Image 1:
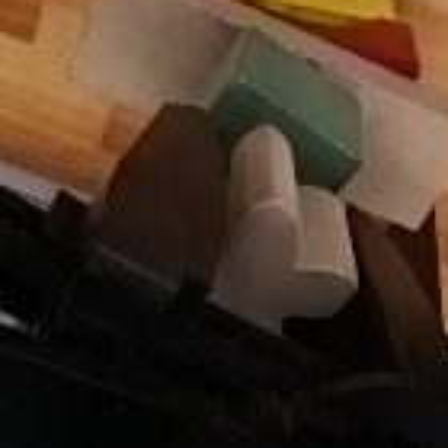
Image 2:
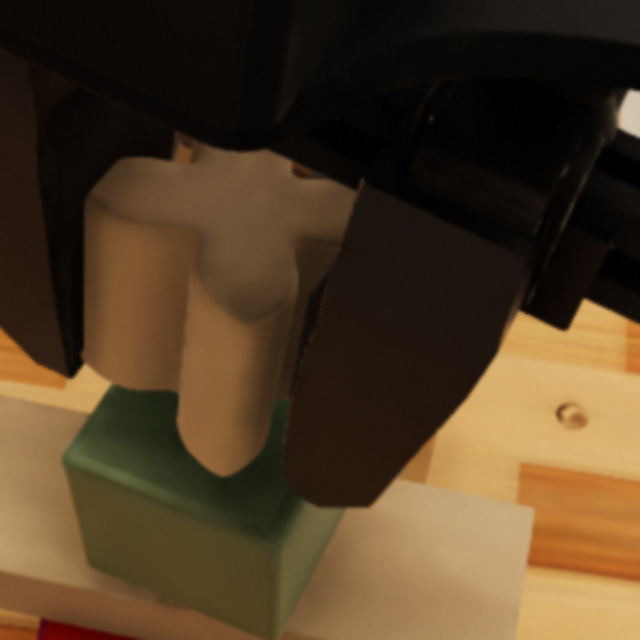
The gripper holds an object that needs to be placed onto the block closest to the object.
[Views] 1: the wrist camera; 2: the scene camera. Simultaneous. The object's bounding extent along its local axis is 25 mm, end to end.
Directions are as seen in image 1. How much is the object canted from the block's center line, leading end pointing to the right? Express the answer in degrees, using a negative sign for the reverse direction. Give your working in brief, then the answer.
Leading end at (254, 202)
20 mm back along its center line: (256, 270)
If it were straight, that would be at (240, 271)
The difference has a component of 16.3 px to the right
At about 6.46 px/mm, that's 16.3 / 6.46 = 2.5 mm
Its back end leans asin(2.5 / 20) = 7° that way, so its leading end points to the left
Answer: -7

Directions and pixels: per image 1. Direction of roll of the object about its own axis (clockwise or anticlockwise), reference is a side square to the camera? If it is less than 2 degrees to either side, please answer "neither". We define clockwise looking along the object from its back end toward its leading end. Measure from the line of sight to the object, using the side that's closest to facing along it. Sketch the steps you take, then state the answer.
Across its leading end, its midline runs from (199, 236) to (311, 165)
Square to the camera, that would run from (184, 204) to (324, 199)
So it's rolled about 35° anticlockwise
Answer: Anticlockwise

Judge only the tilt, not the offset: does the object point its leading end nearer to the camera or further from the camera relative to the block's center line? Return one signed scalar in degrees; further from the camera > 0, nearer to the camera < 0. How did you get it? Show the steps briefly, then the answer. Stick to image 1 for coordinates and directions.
Leading end at (254, 202)
20 mm back along its center line: (256, 270)
If it were straight, that would be at (240, 271)
The difference has a component of 3.3 px nearer to the camera
At about 4.99 px/mm, that's 3.3 / 4.99 = 0.7 mm
Its back end leans asin(0.7 / 20) = 2° that way, so its leading end points further from the camera
Answer: 2

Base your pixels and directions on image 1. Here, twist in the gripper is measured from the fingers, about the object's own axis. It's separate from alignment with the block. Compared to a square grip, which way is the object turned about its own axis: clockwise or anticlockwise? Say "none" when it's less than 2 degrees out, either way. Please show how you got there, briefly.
Across its leading end, its midline runs from (199, 236) to (311, 165)
Square in the fingers, that would run from (215, 249) to (295, 151)
So it's rolled about 19° clockwise
Answer: Clockwise

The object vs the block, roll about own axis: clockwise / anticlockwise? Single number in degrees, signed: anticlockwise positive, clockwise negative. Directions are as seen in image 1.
-19

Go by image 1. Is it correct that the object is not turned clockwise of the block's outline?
No
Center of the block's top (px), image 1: (256, 177)
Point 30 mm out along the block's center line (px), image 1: (236, 277)
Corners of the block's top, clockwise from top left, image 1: (236, 78), (366, 165), (275, 264), (152, 187)
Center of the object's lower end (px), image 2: (222, 366)
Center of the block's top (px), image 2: (221, 411)
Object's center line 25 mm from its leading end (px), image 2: (245, 201)
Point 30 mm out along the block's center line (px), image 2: (209, 232)
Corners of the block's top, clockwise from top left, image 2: (172, 290), (373, 369), (276, 547), (56, 455)
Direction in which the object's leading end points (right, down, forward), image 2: [-0.22, 0.50, 0.84]
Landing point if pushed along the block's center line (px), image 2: (224, 410)
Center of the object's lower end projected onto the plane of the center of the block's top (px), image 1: (259, 177)

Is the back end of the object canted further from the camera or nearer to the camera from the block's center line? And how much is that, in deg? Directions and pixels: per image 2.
Further, 1 degree
